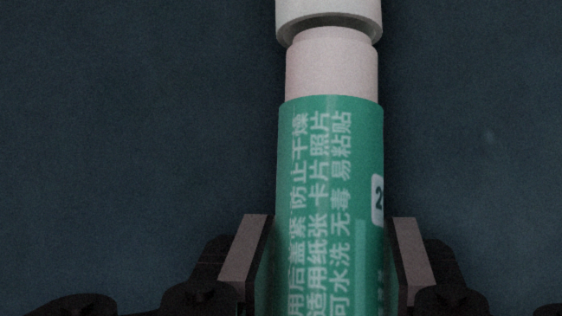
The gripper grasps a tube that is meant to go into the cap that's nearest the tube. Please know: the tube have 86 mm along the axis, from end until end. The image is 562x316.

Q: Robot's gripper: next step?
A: Swing the tube's back end 3° right, pivoting on its leading end. Shift the tube 0.6 mm left. Then push it straight in.
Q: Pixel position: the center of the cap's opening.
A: (329, 36)
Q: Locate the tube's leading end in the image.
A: (332, 42)
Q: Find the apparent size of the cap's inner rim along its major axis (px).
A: 91 px
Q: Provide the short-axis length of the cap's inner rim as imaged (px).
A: 38 px
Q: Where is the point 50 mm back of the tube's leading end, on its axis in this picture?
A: (328, 255)
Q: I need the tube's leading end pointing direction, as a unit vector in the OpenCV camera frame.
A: [0.01, -0.97, 0.22]
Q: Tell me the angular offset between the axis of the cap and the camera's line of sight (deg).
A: 66°
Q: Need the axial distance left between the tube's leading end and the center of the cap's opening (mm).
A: 1.6 mm
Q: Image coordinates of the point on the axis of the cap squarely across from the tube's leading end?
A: (329, 42)
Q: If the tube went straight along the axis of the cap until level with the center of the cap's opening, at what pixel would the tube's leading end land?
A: (331, 36)
